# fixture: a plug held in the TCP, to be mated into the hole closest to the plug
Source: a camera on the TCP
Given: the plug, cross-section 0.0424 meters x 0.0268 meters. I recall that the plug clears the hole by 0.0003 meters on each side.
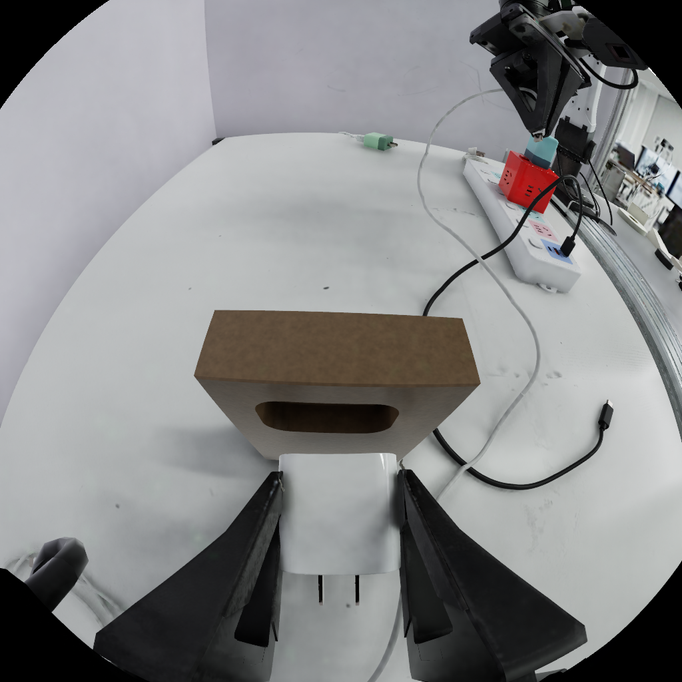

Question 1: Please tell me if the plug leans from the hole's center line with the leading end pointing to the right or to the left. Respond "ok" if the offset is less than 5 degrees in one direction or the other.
ok
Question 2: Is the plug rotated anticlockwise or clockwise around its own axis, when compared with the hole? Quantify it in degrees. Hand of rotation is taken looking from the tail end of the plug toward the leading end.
3.7 degrees anticlockwise
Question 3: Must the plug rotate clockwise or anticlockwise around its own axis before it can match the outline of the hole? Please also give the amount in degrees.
3.7 degrees clockwise
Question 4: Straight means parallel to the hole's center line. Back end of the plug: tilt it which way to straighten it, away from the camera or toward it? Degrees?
Toward the camera, 3.3°
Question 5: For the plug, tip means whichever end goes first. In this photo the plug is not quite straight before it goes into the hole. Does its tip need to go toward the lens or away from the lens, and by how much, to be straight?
Away from the lens, 3.3°
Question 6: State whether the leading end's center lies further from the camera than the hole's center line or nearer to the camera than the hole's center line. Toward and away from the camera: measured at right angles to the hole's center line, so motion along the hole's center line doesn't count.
further
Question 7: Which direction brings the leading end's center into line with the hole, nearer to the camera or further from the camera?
nearer
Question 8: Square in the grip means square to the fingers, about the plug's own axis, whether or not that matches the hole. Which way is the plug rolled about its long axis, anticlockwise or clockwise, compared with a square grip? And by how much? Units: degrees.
2.2 degrees anticlockwise
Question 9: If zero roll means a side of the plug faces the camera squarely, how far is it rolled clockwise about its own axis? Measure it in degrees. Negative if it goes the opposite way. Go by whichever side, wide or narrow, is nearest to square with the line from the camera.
-1.6
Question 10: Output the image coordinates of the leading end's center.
(337, 459)
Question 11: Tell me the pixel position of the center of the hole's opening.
(326, 420)
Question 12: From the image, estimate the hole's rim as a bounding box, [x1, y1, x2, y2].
[255, 401, 398, 433]
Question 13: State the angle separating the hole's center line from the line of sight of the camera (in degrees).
70.6
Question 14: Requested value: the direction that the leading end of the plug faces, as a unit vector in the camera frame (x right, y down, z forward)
[-0.01, -0.85, 0.53]
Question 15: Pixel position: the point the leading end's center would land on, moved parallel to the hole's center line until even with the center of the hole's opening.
(338, 440)
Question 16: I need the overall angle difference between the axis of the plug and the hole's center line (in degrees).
3.4
